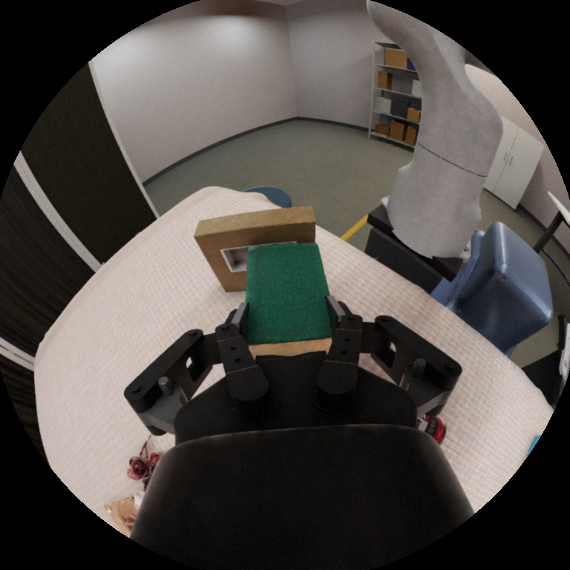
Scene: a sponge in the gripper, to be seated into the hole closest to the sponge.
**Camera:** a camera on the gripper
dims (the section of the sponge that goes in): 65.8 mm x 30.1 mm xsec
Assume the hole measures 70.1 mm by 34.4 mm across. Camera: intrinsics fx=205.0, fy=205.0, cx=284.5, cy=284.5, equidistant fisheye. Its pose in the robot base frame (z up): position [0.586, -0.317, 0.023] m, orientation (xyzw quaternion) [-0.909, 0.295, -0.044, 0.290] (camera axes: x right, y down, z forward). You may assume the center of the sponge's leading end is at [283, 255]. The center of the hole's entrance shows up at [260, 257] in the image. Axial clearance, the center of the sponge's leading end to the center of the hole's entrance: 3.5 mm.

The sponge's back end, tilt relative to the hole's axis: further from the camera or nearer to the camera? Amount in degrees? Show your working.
If it were straight, the sponge would be seen about 48° from end-on
It's seen about 41° from end-on
Its back end leans 48 - 41 = 7° nearer to the camera, so its leading end points further from the camera
So: Nearer, 7°
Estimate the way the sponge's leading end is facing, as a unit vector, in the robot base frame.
[0.51, 0.85, -0.12]
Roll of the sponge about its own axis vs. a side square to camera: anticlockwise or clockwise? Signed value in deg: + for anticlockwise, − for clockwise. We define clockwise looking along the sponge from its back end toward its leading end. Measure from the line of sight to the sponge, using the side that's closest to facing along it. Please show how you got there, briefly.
Across its leading end, its midline runs from [251, 258] to [315, 253]
Square to the camera, that would run from [251, 258] to [315, 253]
So it's rolled about 0°
So: 0
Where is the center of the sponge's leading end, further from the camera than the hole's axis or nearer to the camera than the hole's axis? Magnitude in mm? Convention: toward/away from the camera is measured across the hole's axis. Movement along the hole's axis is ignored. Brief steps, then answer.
Leading end at [283, 255], hole at [260, 257]
Gap along the axis ≈ 3.5 mm
Pushed straight in, it lands at [283, 252]
Its miss has a component of 4.8 px nearer to the camera
Scale that way ≈ 0.66 px/mm
Offset = 4.8 / 0.66 = 7.3 mm
So: Nearer, 7.3 mm
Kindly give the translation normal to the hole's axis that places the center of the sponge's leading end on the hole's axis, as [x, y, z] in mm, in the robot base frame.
[-20.2, 12.7, -3.9]
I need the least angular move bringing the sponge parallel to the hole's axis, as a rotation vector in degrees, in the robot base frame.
[6, -4, -1]
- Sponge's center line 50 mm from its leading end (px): [286, 295]
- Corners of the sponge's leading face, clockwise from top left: [248, 246], [316, 241], [315, 264], [253, 268]
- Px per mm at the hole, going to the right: 1.0
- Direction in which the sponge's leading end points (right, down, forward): [-0.05, -0.76, 0.65]
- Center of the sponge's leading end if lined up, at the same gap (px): [260, 260]
